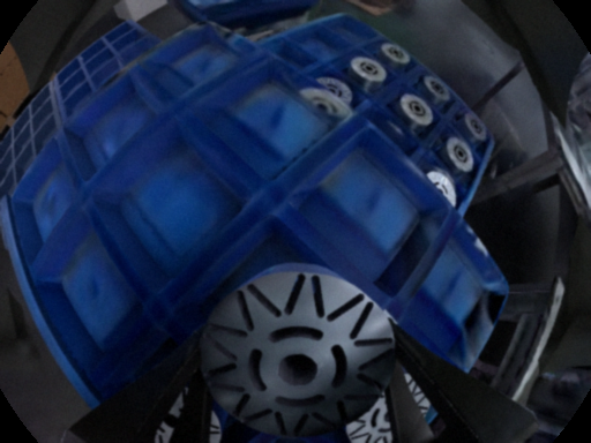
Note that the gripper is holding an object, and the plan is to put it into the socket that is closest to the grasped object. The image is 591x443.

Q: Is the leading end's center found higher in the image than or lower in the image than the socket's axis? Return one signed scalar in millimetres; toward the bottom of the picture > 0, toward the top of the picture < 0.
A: 1
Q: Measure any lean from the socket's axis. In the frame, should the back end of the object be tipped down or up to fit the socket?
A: up
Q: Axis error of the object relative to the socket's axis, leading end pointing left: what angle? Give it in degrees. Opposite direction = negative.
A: -6
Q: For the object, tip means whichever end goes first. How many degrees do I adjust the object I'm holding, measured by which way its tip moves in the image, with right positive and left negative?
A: -6°
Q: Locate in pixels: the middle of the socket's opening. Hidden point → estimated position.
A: (276, 319)
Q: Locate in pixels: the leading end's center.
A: (297, 332)
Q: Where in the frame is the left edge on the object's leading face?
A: (227, 328)
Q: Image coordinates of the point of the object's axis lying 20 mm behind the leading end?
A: (297, 347)
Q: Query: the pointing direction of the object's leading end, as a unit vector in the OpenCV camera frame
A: [0.00, 0.10, 0.99]
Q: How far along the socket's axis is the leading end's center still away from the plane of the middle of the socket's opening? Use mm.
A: Unclear when looking along the axis: probably 19 to 36 mm. A side view would settle it.
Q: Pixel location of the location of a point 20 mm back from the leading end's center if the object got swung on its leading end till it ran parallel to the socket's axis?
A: (302, 342)
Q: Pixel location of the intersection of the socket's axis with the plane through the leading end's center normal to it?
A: (278, 331)
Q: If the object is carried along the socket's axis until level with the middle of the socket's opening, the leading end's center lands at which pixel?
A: (291, 320)
